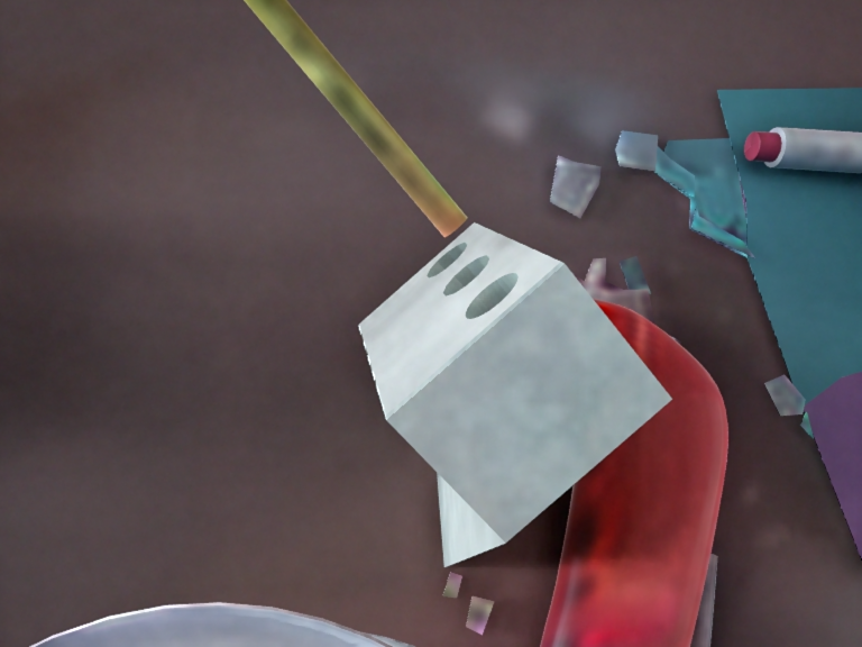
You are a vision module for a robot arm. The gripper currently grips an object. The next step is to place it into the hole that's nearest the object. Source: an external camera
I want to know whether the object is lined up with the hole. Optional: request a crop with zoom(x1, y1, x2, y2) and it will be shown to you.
zoom(340, 30, 600, 290)
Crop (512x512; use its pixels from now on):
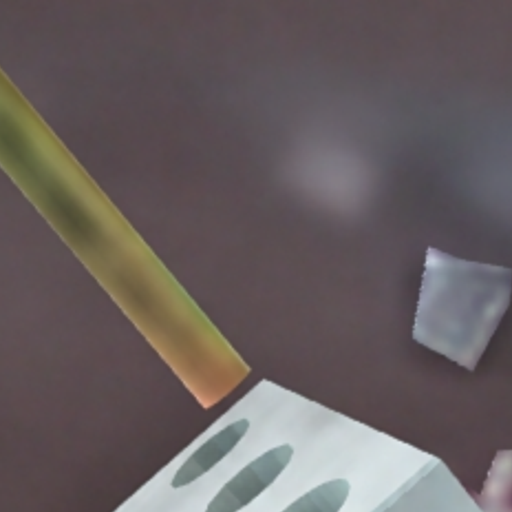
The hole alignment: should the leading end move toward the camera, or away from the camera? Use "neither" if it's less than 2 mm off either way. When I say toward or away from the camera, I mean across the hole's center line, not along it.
neither
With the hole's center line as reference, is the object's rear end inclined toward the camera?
No
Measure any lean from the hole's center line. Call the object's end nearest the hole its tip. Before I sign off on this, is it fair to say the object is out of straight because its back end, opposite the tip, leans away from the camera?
Yes
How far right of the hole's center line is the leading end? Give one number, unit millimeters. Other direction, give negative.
+5
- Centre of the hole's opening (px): (247, 483)
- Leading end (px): (227, 388)
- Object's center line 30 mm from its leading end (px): (27, 146)
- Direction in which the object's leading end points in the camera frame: [0.64, 0.73, 0.22]
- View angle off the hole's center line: 75°
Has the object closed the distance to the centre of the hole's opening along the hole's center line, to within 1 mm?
No
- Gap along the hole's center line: 9 mm
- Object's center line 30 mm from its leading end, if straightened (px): (25, 146)
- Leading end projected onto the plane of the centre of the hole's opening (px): (280, 452)
